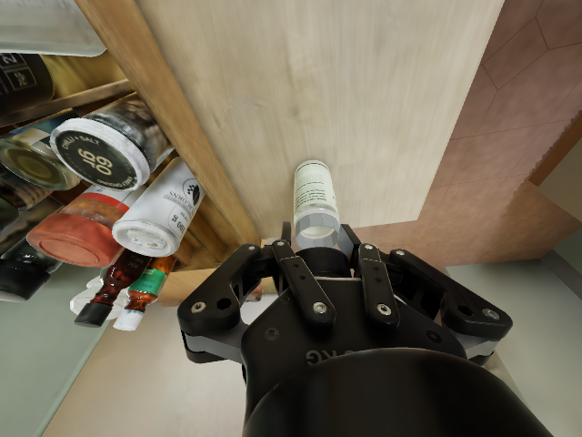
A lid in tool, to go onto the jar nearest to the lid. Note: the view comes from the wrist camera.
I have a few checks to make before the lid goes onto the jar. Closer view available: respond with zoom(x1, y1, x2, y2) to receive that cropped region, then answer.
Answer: zoom(250, 170, 380, 300)
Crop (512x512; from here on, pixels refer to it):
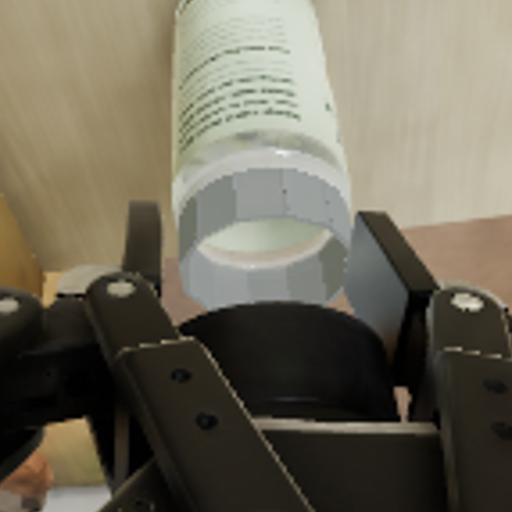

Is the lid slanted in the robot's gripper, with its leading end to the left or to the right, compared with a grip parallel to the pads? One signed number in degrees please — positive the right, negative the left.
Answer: 0

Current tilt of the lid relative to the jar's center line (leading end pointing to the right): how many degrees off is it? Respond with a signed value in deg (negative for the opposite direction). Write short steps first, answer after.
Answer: Leading end at (263, 368)
10 mm back along its center line: (268, 415)
If it were straight, that would be at (268, 415)
The difference has a component of 0.3 px to the right
At about 5.2 px/mm, that's 0.3 / 5.2 = 0.1 mm
Its back end leans asin(0.1 / 10) = 1° that way, so its leading end points to the left
Final answer: -1

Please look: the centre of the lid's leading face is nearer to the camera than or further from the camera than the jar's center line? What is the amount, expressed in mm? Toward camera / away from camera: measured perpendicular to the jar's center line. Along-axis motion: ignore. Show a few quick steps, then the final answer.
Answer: Leading end at (263, 368), jar at (268, 272)
Gap along the axis ≈ 31.5 mm
Pushed straight on, it lands at (252, 247)
Its miss has a component of 26.2 px nearer to the camera
Scale that way ≈ 2.59 px/mm
Offset = 26.2 / 2.59 = 10.1 mm
Final answer: nearer, 10.1 mm

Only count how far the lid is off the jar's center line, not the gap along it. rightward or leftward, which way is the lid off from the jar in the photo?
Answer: leftward

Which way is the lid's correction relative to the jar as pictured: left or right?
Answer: Right
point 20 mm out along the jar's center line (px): (275, 344)
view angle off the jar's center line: 53°
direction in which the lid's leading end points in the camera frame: [0.00, -0.73, 0.68]
